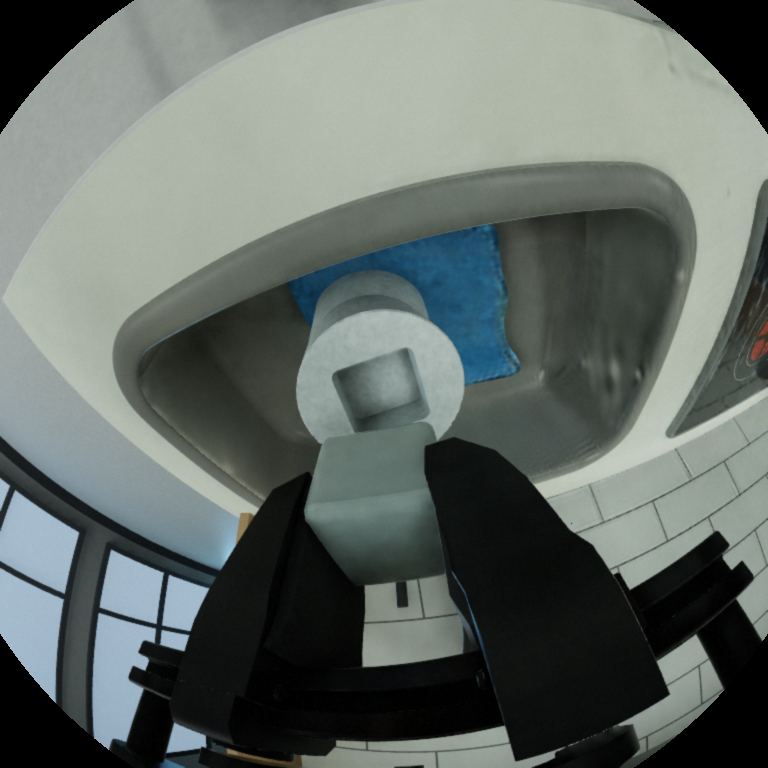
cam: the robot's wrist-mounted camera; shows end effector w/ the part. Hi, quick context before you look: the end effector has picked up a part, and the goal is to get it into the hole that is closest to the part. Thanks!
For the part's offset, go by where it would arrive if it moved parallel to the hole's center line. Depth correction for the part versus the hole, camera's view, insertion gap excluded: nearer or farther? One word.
nearer

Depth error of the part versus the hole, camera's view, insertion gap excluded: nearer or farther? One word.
farther

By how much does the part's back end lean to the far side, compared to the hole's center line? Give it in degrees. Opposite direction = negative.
-2

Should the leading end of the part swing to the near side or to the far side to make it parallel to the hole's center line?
near side
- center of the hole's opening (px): (383, 396)
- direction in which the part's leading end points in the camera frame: [-0.01, -0.39, 0.92]
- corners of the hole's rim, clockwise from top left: (329, 373), (411, 344), (431, 415), (358, 441)

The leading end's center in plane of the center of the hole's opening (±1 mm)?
no
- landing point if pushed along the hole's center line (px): (371, 402)

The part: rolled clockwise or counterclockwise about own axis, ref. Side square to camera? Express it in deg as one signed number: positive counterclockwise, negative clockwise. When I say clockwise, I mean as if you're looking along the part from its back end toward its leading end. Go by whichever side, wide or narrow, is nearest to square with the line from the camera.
10

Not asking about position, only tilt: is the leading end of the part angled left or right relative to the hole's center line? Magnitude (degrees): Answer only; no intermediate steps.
right, 6°
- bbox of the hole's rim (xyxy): [329, 344, 431, 441]
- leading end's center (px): (385, 469)

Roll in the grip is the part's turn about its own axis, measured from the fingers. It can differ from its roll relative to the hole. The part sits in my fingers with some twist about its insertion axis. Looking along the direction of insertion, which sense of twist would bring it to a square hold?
Counterclockwise
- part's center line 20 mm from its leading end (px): (387, 534)

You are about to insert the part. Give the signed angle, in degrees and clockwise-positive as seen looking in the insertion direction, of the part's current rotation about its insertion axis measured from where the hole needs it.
+6°

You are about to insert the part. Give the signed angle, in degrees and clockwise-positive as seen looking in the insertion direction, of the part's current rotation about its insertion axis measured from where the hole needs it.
+6°
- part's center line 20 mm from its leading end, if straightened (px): (399, 534)
